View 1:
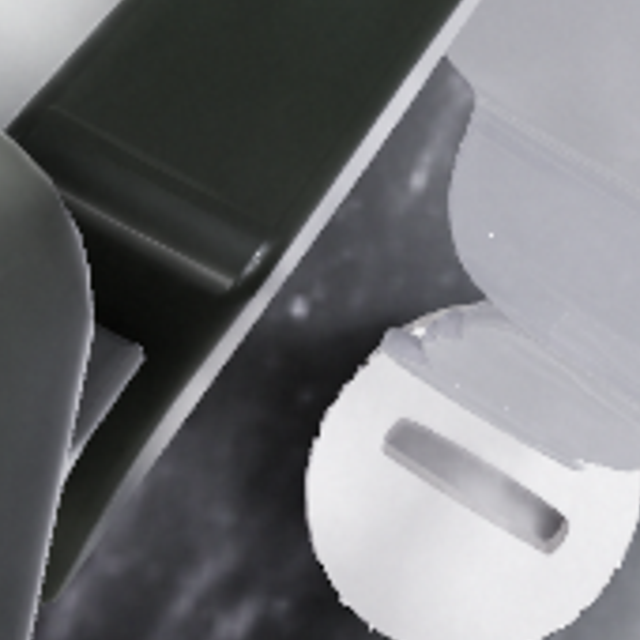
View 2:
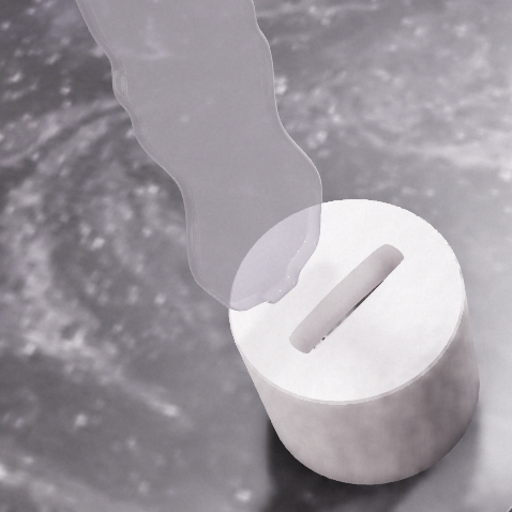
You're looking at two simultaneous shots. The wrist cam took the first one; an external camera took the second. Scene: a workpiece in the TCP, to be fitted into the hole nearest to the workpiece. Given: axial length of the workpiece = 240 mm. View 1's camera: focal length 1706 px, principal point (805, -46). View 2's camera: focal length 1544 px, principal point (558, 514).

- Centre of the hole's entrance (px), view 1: (477, 485)
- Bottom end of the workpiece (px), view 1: (467, 397)
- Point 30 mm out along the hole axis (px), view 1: (475, 525)
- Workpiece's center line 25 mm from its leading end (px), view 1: (502, 392)
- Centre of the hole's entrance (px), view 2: (346, 297)
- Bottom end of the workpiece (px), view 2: (282, 294)
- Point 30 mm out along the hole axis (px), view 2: (315, 198)
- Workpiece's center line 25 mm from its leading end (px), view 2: (241, 192)
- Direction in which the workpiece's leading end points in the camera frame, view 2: [0.12, 0.54, 0.83]
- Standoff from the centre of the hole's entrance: 1 mm
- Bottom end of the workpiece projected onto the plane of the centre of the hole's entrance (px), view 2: (284, 298)
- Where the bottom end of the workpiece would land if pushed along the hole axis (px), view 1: (467, 396)
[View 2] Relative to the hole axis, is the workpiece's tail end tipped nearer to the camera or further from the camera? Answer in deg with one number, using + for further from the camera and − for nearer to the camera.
11.2
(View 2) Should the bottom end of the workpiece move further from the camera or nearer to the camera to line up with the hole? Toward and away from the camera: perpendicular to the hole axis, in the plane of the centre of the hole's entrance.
Nearer
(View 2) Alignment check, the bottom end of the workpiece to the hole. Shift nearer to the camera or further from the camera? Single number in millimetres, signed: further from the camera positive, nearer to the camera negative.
-4
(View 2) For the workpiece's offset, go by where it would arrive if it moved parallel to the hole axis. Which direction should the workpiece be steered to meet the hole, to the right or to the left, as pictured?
It should be steered to the right.
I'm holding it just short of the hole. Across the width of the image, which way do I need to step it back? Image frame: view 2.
To the right.
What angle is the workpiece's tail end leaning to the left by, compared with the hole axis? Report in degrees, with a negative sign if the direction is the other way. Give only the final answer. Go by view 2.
1.3
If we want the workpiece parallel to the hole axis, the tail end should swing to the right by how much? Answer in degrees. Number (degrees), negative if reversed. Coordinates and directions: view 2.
1.3
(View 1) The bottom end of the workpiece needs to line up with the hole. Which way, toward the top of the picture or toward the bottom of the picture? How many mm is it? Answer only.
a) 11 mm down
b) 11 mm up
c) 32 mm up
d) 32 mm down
a
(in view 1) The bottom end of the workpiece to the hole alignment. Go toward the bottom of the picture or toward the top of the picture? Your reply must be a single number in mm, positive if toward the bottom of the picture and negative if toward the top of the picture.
11
